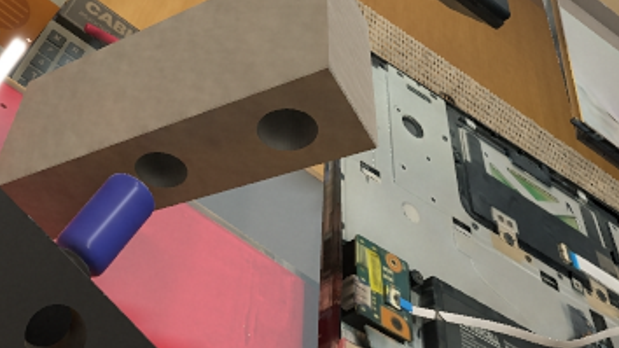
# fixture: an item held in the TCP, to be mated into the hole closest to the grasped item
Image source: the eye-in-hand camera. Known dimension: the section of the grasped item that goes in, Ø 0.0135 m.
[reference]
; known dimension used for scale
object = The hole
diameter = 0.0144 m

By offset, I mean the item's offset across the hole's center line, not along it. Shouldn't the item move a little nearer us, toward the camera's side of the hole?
No

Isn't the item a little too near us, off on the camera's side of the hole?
Yes
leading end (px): [134, 190]

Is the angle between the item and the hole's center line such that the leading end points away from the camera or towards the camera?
towards

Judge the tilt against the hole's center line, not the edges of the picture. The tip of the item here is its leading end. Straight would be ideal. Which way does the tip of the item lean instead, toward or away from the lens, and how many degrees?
Toward the lens, 4.9°
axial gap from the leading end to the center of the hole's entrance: 16.4 mm

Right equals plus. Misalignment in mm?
-5.6 mm

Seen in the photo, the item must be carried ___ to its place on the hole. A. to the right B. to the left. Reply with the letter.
A
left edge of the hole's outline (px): [134, 165]
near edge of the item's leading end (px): [136, 175]
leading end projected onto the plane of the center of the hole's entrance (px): [145, 142]
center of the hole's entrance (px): [161, 170]
